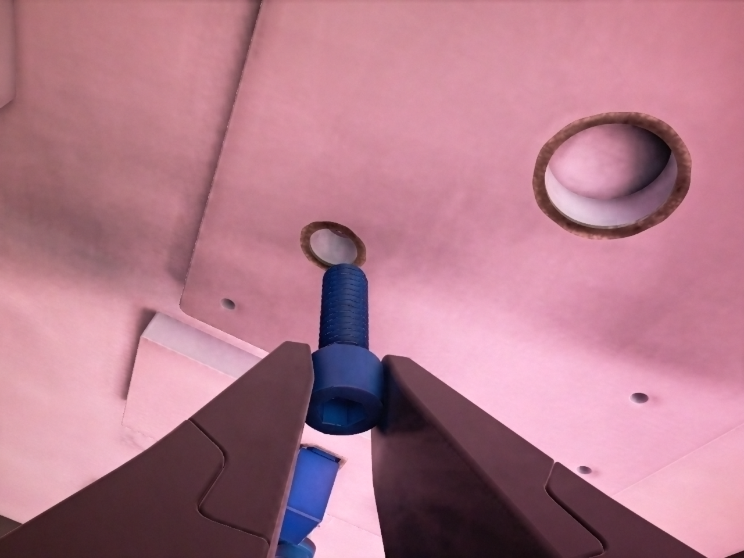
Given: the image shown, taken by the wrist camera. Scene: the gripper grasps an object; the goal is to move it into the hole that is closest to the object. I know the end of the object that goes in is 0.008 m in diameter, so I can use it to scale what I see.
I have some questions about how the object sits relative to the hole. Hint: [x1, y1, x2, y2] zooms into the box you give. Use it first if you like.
[190, 130, 490, 430]
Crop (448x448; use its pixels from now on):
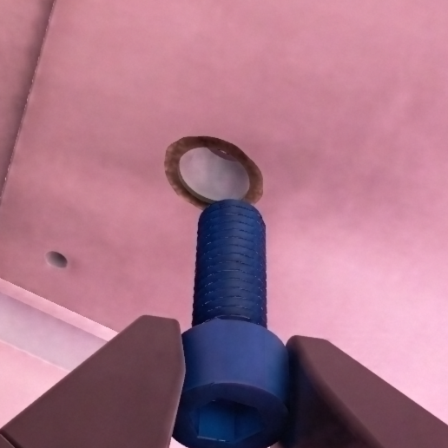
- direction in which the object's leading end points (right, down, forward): [-0.02, -0.69, 0.73]
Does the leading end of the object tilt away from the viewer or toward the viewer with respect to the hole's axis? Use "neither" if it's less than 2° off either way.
away
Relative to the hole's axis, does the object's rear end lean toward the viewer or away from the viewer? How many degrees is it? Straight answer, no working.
5.3° toward
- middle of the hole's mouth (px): x=213, y=176
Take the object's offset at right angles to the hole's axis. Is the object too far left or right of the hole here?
right
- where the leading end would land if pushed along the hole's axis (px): x=247, y=184
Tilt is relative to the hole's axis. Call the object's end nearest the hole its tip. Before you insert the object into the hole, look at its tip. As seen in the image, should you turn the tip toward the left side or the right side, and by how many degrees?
The right side, 13.6 degrees
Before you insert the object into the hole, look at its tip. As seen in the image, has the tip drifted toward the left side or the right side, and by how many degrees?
The left side, 13.6 degrees
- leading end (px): x=231, y=224
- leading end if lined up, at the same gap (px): x=195, y=216
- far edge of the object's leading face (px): x=222, y=247
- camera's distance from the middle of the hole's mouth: 11.7 cm
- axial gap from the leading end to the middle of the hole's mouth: 7.4 mm
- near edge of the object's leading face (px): x=241, y=200
